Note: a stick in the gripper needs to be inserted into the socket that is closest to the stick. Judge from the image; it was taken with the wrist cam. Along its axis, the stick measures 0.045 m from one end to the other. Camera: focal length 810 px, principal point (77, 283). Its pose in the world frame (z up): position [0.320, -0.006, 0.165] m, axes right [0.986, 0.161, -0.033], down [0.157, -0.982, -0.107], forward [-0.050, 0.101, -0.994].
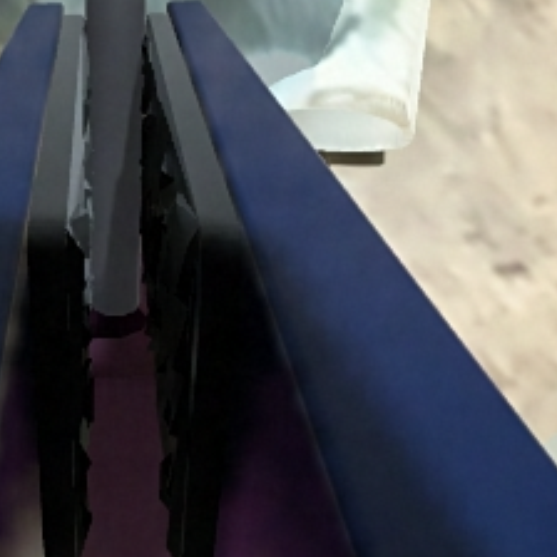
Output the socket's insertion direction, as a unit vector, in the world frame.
[0.16, -0.84, -0.52]

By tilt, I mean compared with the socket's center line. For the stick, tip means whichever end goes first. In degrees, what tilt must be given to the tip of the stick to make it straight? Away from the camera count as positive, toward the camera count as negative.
-7°

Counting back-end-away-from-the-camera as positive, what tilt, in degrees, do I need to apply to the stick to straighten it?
7 degrees

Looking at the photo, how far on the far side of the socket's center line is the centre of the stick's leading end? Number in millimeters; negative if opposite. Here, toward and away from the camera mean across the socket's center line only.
3.2

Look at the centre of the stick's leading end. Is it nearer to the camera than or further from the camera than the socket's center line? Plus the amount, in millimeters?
Further, 3.2 mm

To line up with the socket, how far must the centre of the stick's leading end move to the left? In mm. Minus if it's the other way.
0.9

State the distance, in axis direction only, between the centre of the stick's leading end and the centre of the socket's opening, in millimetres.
0.7 mm

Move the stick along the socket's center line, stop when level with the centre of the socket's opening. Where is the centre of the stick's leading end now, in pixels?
(115, 307)

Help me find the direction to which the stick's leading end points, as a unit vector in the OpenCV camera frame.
[0.02, 0.85, 0.53]

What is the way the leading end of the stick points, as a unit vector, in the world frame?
[0.13, -0.77, -0.62]

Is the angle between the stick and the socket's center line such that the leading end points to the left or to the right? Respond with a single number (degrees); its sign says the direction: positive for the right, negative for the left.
-1

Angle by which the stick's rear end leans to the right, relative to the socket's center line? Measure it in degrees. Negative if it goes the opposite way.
1

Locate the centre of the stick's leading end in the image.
(115, 302)
